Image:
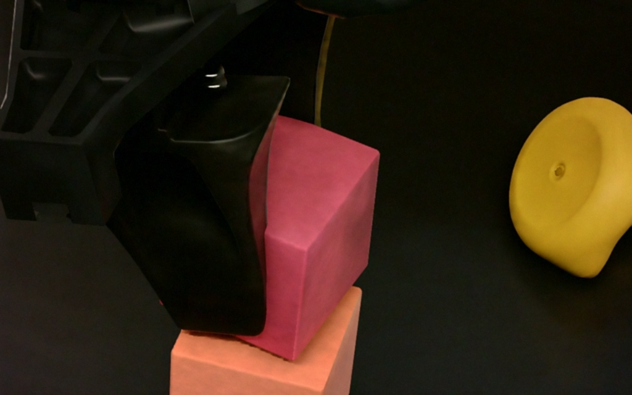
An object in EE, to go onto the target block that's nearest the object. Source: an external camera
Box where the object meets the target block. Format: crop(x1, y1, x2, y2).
crop(90, 35, 450, 395)
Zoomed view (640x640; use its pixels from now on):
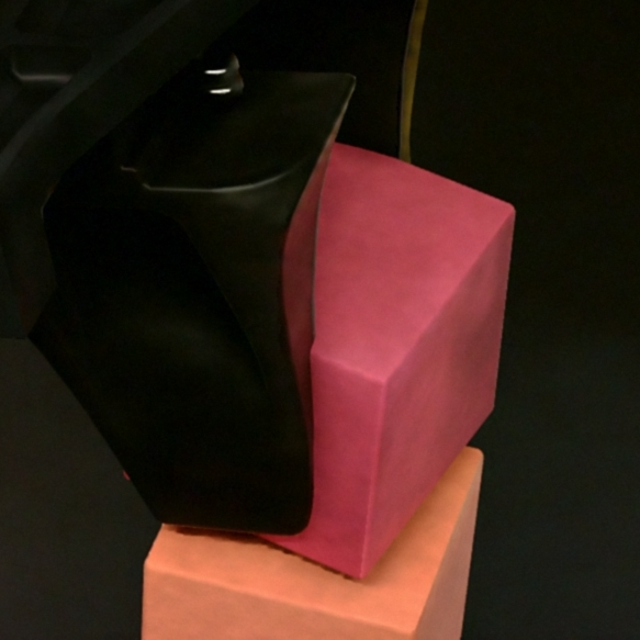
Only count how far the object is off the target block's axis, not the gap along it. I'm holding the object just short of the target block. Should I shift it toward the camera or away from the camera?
I should shift it toward the camera.
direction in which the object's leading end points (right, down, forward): [-0.06, 0.74, 0.67]
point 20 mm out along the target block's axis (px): (327,389)
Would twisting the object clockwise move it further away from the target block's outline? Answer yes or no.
Yes
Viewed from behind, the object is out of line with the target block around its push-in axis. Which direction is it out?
Clockwise
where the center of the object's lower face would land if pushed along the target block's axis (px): (309,458)
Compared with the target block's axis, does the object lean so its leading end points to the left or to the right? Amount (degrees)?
right, 1 deg
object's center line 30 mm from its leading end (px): (322,269)
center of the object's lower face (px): (311,444)
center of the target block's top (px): (317,504)
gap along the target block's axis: 3 mm
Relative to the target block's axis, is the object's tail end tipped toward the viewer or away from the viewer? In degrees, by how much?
0 deg
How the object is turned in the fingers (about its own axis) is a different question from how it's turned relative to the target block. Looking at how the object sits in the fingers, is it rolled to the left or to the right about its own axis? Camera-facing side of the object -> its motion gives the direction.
left
